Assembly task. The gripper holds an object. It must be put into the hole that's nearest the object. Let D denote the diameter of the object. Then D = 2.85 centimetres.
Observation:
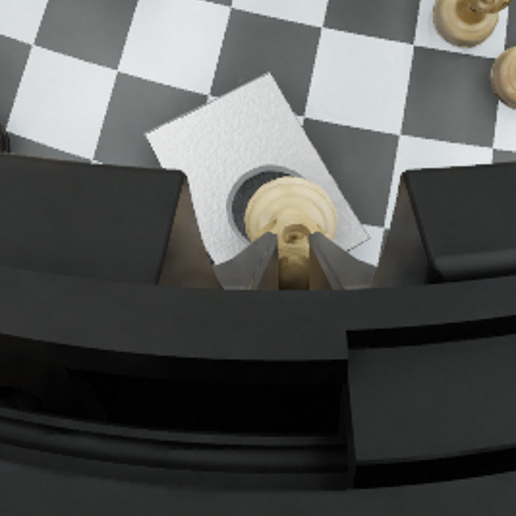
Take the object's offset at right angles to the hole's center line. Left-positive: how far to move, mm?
6.0 mm

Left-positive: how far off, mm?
-6.0 mm

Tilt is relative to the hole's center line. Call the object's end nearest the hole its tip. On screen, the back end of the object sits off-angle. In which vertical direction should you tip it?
Up

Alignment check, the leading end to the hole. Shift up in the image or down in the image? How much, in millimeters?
3.7 mm up

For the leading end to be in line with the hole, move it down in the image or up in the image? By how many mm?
3.7 mm up

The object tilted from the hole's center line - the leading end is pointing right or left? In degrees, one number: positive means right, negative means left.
0
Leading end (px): [290, 220]
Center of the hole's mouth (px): [272, 209]
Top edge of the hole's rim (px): [273, 164]
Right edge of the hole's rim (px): [318, 210]
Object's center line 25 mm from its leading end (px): [291, 238]
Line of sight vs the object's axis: 12 degrees
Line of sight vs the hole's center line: 1 degree

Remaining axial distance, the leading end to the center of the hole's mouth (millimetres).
Can't tell exactly when looking along the axis: roughly 0 to 25 mm. A side view would help.
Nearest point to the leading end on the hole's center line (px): [271, 208]
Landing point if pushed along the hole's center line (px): [290, 220]
